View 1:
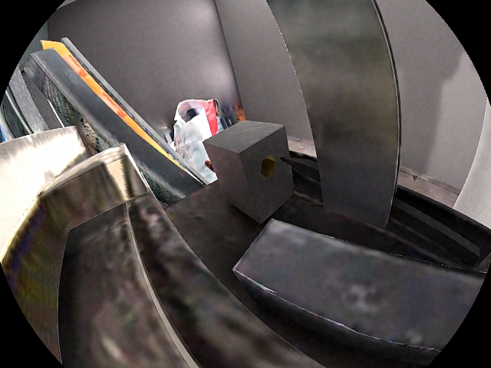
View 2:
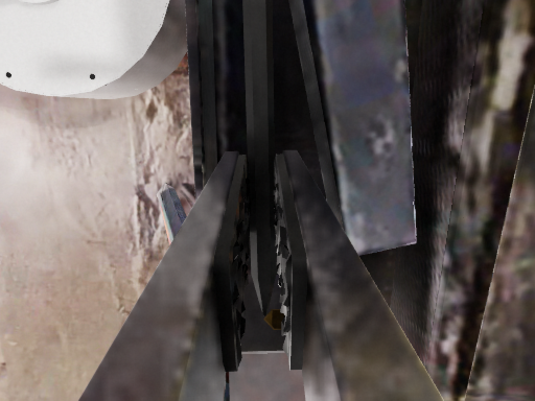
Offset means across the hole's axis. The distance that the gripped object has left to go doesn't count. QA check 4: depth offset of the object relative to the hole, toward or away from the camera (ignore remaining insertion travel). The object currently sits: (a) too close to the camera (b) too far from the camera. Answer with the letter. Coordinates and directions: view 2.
a
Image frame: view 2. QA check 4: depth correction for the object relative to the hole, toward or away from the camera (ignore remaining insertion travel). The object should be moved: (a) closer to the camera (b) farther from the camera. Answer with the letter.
b
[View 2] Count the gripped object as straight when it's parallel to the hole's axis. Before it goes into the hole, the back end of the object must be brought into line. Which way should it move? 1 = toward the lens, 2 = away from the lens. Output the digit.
1
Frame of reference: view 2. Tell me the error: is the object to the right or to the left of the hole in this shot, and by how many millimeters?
To the left, 5.2 millimeters
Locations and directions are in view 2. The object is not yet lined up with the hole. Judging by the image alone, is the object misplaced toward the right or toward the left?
Toward the left
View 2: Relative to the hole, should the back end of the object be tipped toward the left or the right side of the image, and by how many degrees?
Toward the right side, 3 degrees
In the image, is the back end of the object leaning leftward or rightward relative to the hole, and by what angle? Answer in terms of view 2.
Leftward, 3°
